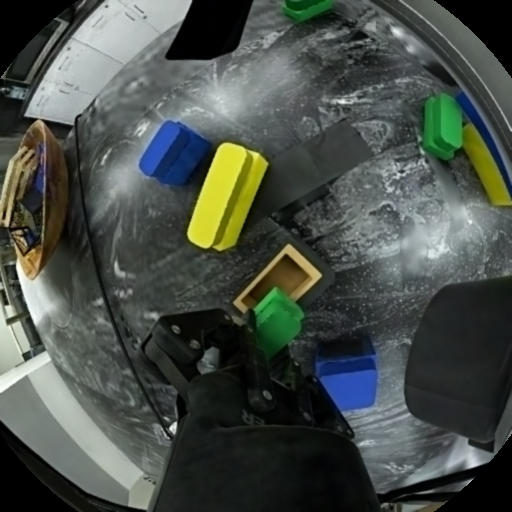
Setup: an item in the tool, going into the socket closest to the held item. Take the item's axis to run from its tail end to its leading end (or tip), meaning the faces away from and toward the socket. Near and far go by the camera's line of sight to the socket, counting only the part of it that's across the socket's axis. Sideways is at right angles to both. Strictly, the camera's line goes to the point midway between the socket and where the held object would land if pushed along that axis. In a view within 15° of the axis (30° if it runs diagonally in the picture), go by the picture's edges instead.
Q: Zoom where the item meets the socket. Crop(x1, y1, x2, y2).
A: crop(190, 240, 370, 420)
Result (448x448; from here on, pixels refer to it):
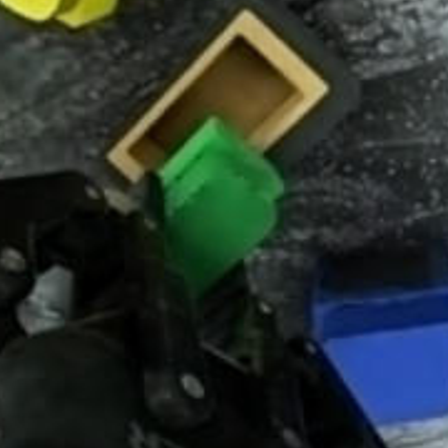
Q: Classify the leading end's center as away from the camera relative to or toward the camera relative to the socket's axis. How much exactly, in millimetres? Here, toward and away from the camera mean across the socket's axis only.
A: Away, 27.9 mm
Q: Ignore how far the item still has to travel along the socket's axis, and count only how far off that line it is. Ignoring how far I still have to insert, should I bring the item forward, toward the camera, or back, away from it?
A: I should bring it forward.
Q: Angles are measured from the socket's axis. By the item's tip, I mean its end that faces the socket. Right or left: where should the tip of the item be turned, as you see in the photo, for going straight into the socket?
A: right
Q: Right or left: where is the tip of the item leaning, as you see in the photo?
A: left
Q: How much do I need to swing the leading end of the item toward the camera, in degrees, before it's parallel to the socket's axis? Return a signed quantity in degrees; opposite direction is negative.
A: +8
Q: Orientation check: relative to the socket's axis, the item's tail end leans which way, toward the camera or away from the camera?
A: Toward
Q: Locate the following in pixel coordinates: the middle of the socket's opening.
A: (211, 126)
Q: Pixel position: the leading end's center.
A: (185, 203)
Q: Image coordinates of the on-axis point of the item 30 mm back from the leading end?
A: (188, 245)
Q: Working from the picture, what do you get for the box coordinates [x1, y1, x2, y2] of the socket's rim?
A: [125, 31, 306, 207]
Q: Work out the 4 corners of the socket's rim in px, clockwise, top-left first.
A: (238, 31), (306, 96), (186, 207), (125, 151)
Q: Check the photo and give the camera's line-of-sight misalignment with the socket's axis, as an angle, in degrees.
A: 22°
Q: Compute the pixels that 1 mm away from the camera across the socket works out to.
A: 2.6
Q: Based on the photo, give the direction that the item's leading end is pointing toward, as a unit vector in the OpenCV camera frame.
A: [0.01, -0.16, 0.99]
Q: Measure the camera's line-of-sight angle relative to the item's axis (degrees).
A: 26°
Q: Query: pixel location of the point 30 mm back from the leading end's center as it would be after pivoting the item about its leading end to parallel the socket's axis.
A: (163, 245)
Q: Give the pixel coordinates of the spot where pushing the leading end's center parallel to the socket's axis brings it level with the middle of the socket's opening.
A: (191, 192)
